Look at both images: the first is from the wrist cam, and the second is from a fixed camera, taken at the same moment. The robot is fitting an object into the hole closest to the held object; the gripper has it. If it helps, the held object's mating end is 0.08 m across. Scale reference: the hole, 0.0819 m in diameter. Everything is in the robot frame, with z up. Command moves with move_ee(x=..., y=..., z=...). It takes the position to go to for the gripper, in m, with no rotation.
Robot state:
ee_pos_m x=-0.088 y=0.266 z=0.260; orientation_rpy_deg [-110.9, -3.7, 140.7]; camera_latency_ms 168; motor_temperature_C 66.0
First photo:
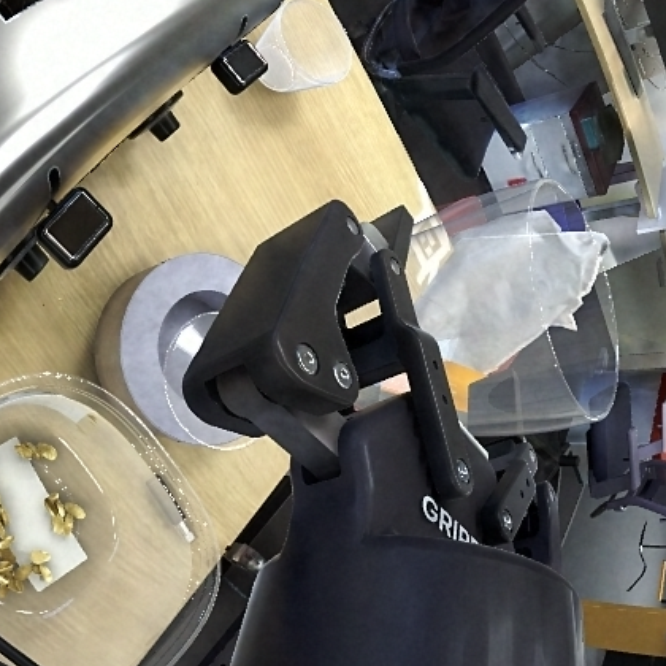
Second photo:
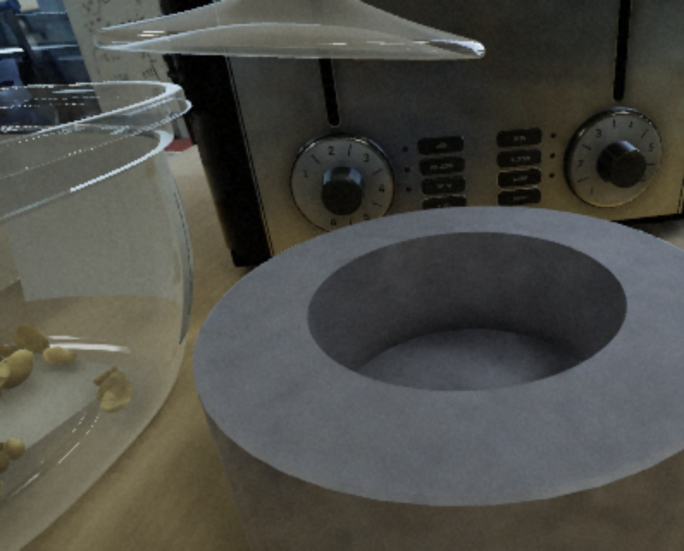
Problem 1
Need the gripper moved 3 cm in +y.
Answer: move_ee(x=-0.088, y=0.296, z=0.260)
